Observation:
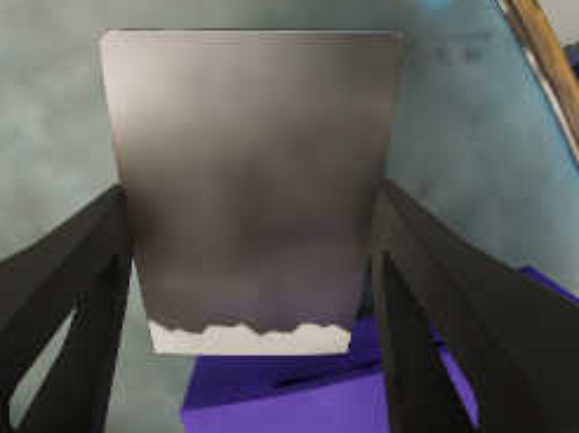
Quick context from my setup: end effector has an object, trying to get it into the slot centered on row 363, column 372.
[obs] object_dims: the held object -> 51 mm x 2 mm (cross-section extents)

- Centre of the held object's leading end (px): (251, 353)
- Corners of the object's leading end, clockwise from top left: (155, 346), (346, 347), (347, 353), (155, 352)
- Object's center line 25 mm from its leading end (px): (251, 298)
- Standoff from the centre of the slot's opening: 9.8 mm
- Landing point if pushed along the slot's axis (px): (260, 383)

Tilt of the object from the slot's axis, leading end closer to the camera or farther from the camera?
Farther

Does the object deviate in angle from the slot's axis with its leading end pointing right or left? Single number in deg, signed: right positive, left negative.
-11

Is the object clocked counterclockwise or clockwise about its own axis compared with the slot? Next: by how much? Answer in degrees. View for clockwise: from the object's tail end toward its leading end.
1° clockwise

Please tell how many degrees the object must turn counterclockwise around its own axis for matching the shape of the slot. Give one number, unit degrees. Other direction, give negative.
+1

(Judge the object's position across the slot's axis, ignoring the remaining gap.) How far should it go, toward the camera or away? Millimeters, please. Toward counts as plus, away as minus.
+4.5 mm

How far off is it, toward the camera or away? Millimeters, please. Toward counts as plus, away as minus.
-4.5 mm
